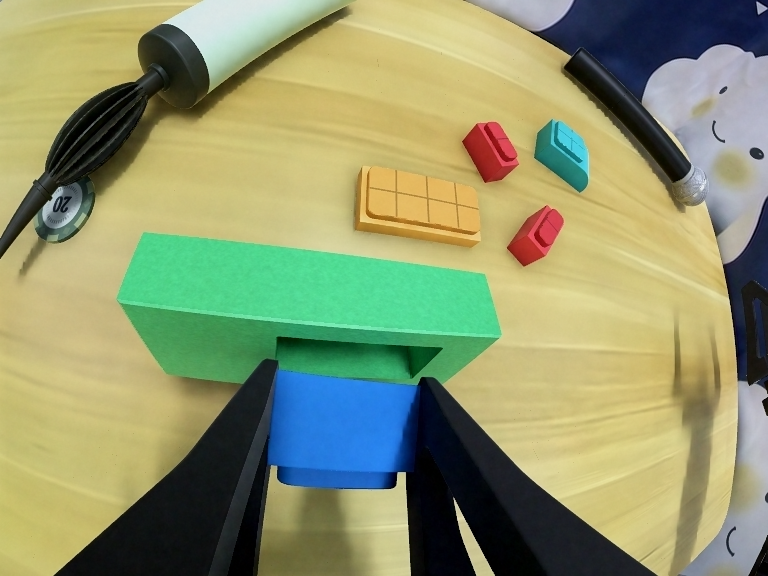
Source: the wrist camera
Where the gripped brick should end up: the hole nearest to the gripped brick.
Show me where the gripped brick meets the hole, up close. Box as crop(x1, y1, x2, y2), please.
crop(170, 256, 490, 576)
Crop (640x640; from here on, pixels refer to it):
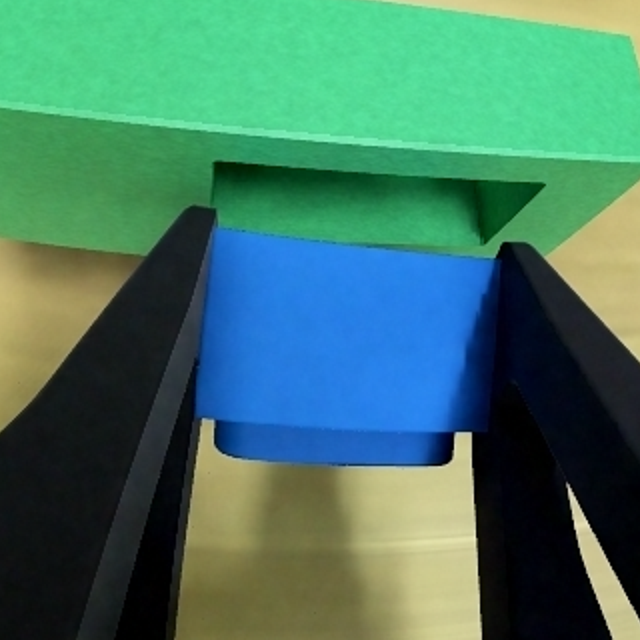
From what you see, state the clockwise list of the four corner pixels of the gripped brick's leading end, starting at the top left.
(212, 225), (508, 259), (457, 262), (209, 232)
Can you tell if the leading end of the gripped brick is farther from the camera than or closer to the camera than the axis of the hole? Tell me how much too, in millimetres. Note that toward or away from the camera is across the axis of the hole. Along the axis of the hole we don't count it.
0.2 mm closer
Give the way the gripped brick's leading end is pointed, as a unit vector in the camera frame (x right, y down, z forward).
[0.08, -0.94, 0.32]
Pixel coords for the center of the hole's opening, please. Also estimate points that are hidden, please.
(368, 212)
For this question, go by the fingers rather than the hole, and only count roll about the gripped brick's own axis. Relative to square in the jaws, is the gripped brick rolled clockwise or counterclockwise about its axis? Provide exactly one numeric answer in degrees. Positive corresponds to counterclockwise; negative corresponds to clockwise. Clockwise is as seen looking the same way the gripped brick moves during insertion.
-6
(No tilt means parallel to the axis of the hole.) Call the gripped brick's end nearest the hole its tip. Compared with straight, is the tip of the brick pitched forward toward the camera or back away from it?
The tip is pitched forward toward the camera.
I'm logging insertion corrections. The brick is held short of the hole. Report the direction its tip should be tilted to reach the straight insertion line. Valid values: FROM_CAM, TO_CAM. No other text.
FROM_CAM
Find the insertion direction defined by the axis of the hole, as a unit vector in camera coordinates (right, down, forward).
[-0.08, -0.82, 0.57]
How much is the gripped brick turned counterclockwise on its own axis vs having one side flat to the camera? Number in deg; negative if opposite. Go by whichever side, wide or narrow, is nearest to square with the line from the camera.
-12
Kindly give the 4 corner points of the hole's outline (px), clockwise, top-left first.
(211, 159), (548, 183), (483, 246), (208, 232)
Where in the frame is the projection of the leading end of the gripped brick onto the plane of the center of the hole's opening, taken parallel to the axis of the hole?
(350, 211)
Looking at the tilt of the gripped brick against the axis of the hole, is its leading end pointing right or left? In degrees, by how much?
7° right
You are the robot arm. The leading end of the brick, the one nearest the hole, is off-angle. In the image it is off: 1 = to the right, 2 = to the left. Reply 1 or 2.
1
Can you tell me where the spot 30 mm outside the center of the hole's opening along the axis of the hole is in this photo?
(382, 476)
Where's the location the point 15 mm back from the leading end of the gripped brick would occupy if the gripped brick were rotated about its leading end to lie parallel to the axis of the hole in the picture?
(356, 379)
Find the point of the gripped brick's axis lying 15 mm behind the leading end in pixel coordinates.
(339, 379)
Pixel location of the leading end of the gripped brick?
(351, 248)
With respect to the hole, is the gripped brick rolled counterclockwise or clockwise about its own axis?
Clockwise
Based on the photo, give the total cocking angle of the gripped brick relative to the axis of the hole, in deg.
18
